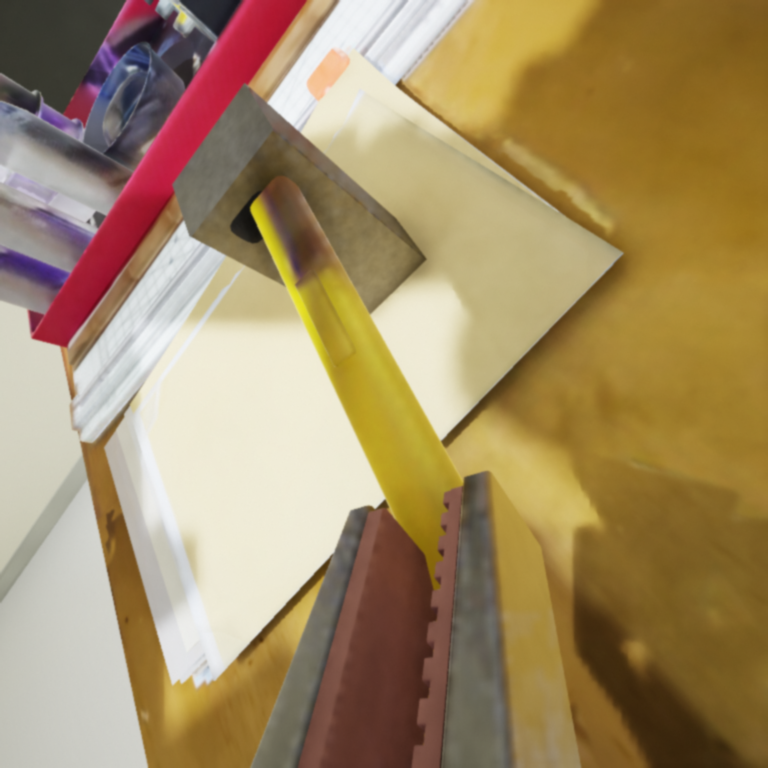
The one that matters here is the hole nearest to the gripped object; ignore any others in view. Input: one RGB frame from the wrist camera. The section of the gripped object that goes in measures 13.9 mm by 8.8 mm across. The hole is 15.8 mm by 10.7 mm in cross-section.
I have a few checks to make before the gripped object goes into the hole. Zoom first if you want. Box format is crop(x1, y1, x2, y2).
crop(150, 100, 370, 320)
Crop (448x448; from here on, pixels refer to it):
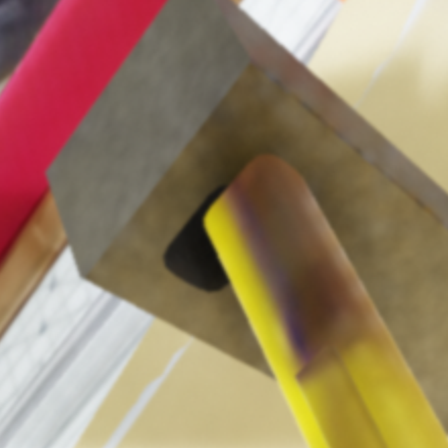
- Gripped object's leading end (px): x=249, y=193
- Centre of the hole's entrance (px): x=219, y=240
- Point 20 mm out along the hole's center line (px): x=261, y=327
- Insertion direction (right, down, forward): [-0.41, -0.74, 0.53]
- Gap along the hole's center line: 1 mm
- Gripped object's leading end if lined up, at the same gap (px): x=222, y=245
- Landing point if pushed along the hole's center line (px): x=246, y=188
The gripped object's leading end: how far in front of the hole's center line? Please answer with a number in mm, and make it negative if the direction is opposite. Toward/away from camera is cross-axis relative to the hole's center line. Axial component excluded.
5
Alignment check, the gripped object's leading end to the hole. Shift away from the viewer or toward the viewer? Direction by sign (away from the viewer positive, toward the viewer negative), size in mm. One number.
5
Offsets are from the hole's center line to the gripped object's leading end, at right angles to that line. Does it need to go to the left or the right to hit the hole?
left
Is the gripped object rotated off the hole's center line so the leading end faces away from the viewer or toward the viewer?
Toward
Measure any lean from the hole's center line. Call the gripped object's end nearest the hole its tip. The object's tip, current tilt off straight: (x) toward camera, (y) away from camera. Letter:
x
